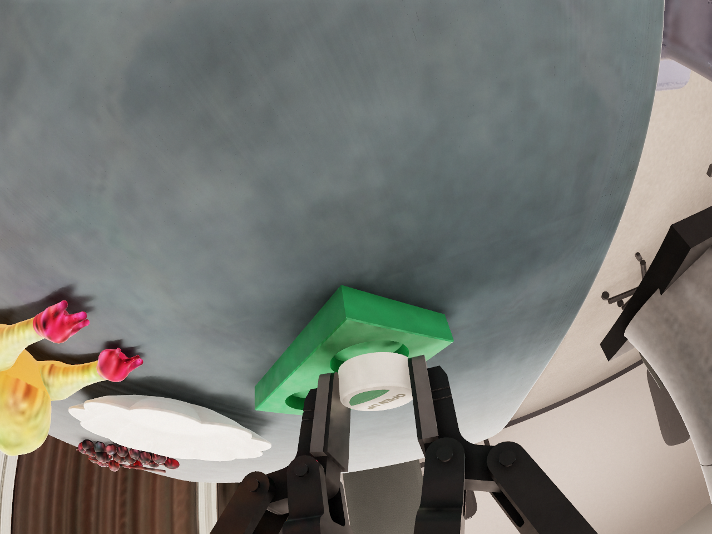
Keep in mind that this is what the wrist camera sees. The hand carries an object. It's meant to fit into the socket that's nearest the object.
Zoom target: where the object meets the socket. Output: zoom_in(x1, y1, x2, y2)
zoom_in(300, 260, 480, 440)
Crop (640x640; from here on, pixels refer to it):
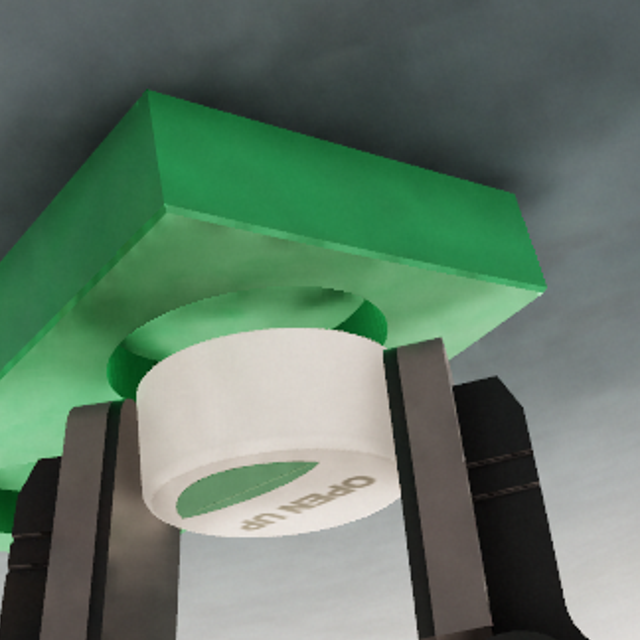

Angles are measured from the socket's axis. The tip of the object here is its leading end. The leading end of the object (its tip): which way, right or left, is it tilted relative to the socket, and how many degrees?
Right, 5°

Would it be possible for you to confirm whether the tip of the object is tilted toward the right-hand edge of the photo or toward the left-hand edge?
It is tilted toward the right-hand edge.

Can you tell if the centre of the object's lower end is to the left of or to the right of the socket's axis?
Right

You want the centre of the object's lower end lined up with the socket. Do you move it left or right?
Left

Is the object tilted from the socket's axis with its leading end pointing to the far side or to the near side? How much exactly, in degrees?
Far side, 1°

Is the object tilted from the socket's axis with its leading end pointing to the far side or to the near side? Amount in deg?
Far side, 1°

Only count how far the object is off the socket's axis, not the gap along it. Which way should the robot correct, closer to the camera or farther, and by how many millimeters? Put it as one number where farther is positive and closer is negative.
+9.0 mm

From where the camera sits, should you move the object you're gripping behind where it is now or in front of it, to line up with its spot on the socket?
Behind
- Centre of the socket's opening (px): [248, 358]
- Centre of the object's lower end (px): [269, 389]
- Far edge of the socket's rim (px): [259, 411]
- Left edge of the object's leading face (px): [138, 403]
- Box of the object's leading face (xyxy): [136, 326, 401, 440]
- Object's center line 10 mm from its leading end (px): [277, 466]
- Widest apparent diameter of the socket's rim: 285 px
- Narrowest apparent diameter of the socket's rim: 122 px
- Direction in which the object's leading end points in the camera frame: [-0.06, -0.73, 0.68]
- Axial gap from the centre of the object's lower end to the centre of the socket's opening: 8.9 mm
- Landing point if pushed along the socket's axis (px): [257, 324]
